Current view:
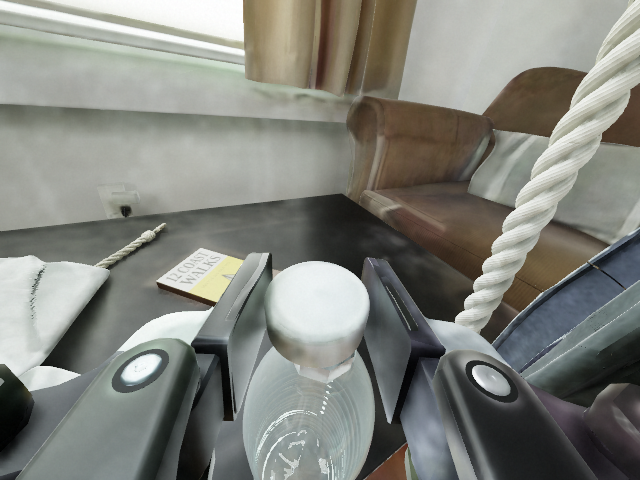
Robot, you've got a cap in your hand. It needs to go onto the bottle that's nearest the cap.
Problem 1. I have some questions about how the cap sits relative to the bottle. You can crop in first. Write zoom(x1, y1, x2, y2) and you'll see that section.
zoom(200, 270, 390, 460)
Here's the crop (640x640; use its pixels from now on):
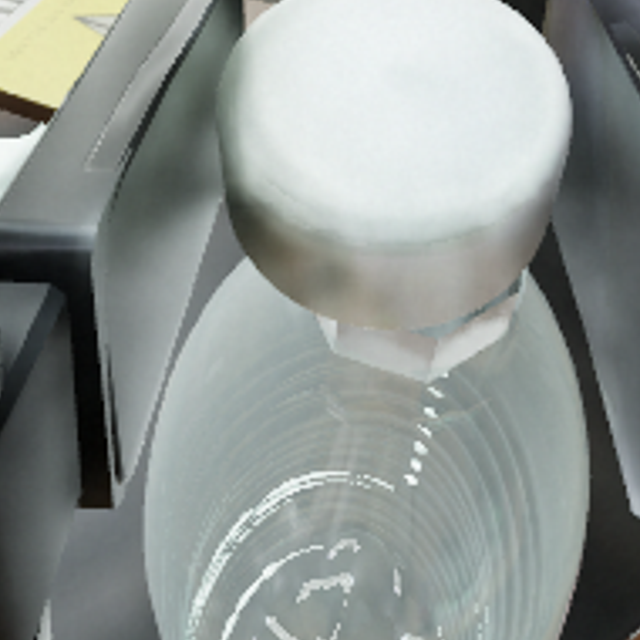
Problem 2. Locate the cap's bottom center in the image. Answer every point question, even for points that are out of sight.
[390, 165]
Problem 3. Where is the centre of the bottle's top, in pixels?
[416, 214]
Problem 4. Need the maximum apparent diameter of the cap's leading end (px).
327 px
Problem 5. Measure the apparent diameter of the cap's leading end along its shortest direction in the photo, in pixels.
282 px
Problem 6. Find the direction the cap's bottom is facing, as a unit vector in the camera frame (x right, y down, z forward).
[-0.05, 0.83, 0.56]
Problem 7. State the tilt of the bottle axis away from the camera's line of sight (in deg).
34°
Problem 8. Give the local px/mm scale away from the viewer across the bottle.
8.7
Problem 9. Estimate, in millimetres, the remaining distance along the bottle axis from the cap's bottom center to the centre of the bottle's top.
10.6 mm
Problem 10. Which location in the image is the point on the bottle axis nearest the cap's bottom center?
[429, 147]
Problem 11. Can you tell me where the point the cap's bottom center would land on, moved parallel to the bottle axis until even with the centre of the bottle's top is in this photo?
[379, 233]
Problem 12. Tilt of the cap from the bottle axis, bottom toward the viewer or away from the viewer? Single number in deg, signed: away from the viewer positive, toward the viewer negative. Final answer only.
1
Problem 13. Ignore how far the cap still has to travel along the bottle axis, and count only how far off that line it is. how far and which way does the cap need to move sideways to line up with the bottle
3.3 mm right
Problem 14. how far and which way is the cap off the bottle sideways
3.3 mm left
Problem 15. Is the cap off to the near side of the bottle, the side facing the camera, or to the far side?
near
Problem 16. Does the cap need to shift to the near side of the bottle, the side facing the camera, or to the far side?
far
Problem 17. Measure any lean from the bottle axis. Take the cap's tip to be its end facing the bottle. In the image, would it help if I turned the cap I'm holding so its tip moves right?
No
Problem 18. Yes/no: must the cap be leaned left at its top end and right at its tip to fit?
no
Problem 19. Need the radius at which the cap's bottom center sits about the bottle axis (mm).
4.4 mm
